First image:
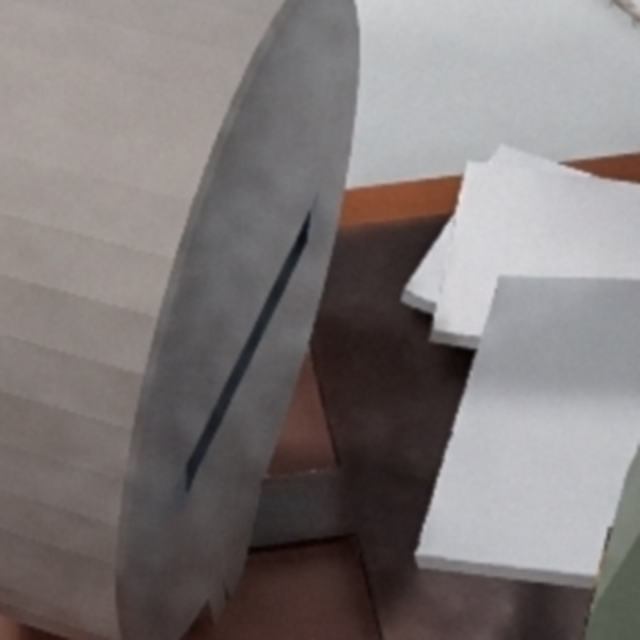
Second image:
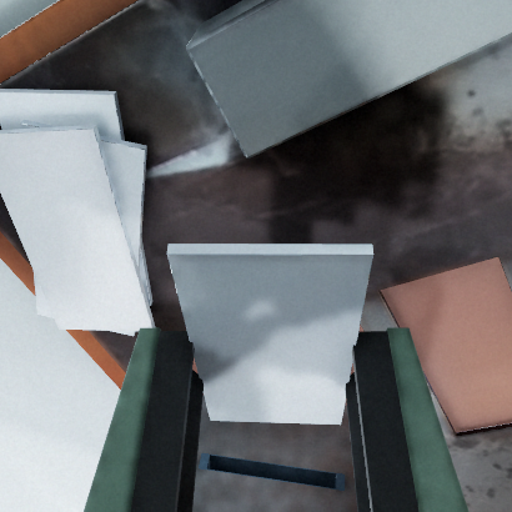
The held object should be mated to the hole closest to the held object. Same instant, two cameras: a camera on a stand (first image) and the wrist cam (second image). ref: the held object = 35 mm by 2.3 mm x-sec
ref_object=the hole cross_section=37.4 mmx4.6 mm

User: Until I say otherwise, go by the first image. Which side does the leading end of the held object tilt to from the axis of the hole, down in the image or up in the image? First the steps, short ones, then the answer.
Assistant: Leading end at (460, 415)
10 mm back along its center line: (562, 422)
If it were straight, that would be at (558, 442)
The difference has a component of 20.3 px up in the image
At about 10.58 px/mm, that's 20.3 / 10.58 = 1.9 mm
Its rear end leans asin(1.9 / 10) = 11° that way, so its leading end points down in the image
=> down

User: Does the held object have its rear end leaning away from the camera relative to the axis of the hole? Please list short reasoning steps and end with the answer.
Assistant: If it were straight, the held object would be seen about 87° from end-on
It's seen about 78° from end-on
Its rear end leans 87 - 78 = 9° toward the camera, so its leading end points away from the camera
=> no

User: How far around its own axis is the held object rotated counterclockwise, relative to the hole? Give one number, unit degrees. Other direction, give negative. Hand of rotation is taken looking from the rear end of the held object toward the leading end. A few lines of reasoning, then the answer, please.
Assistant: Across its leading end, its midline runs from (416, 559) to (499, 283)
Matched to the hole, that would run from (414, 549) to (500, 295)
So it's rolled about 6° counterclockwise
=> +6

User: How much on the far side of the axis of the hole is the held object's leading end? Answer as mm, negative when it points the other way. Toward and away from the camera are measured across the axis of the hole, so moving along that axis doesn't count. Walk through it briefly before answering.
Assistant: The first image: leading end at (460, 415), hole at (250, 346)
The second image: leading end at (275, 418), hole at (271, 471)
Let g be the gap along the axis, d the offset away from the first image's camera, and s the offset downward in the first image
s ≈ 1.1 mm
In the first image it looks 22.4 mm out along the axis: 0.98 g + 0.2 d = 22.4
In the second image it looks 0.0 mm across the axis (right is positive): -0.63 d + 0.78 s = 0.0
Solving: g = 22.6 mm, d = 1.4 mm
=> +1.4
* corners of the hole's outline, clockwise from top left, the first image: (311, 207), (307, 241), (185, 496), (185, 467)
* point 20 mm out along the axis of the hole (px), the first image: (438, 397)
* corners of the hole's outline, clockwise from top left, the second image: (209, 454), (336, 473), (336, 488), (206, 468)
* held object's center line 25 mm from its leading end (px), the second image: (273, 378)
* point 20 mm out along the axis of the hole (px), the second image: (274, 429)
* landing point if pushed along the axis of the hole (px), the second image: (271, 466)
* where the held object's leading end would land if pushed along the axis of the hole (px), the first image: (250, 357)
